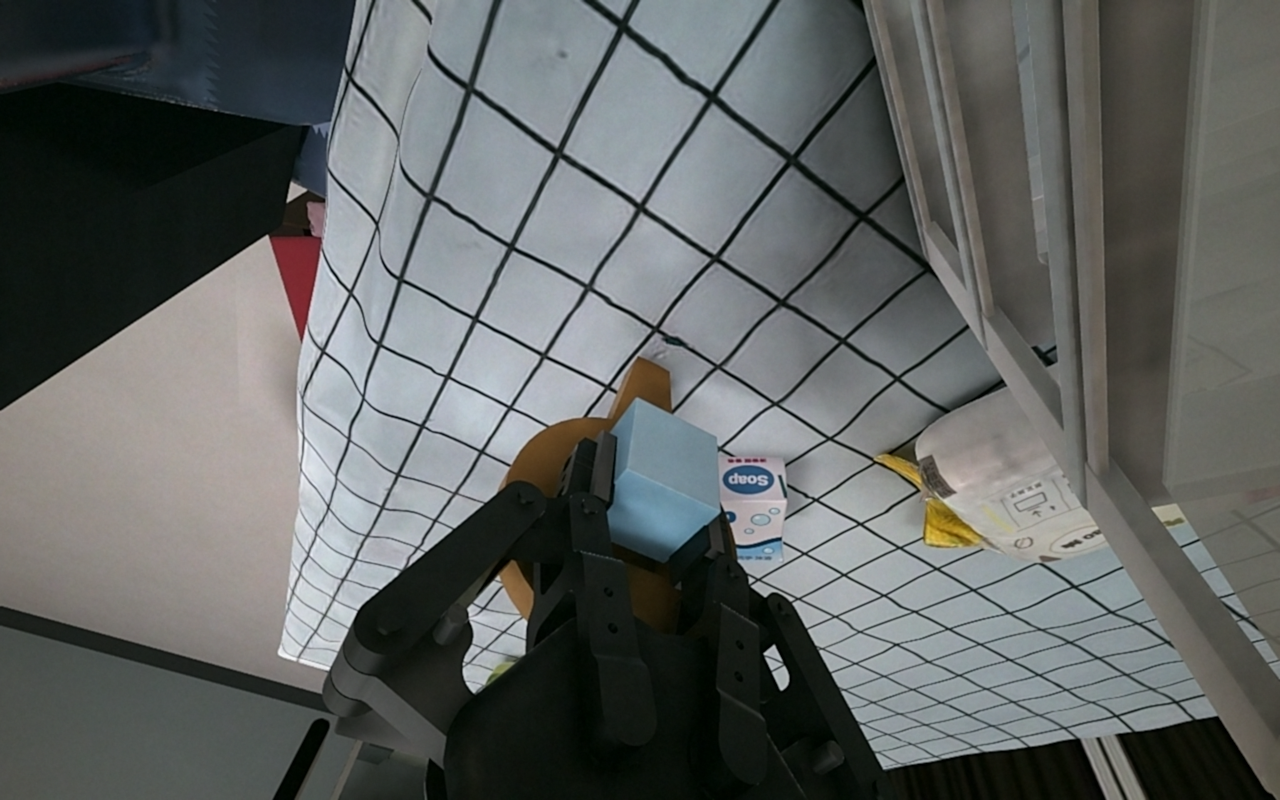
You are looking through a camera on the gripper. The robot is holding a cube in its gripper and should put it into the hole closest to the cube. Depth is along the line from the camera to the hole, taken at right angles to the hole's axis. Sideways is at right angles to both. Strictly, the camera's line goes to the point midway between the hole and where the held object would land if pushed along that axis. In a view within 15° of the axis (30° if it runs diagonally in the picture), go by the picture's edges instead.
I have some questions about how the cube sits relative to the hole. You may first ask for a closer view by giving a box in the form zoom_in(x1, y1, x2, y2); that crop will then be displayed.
zoom_in(530, 360, 790, 620)
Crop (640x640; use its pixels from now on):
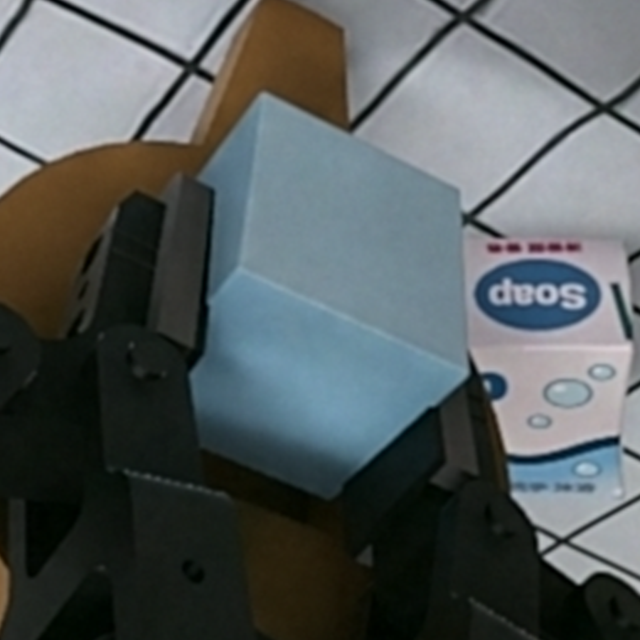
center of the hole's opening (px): [249, 390]
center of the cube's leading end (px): [238, 361]
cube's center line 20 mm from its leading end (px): [305, 287]
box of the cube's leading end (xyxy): [115, 232, 340, 502]
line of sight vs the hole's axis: 41°
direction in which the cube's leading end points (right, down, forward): [-0.50, 0.65, 0.58]
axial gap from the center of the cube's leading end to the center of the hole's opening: 3 mm
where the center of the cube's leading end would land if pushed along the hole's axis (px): [228, 371]
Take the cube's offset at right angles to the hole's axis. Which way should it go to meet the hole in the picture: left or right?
Right
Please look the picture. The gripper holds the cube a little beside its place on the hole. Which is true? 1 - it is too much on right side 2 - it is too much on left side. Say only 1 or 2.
2
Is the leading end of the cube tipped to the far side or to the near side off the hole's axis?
near side
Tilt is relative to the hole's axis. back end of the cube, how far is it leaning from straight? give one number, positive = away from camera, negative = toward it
+3°
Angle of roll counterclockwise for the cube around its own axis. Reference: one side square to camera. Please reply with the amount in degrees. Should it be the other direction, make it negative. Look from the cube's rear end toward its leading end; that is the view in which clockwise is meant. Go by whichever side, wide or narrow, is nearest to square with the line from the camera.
27
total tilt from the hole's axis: 3°
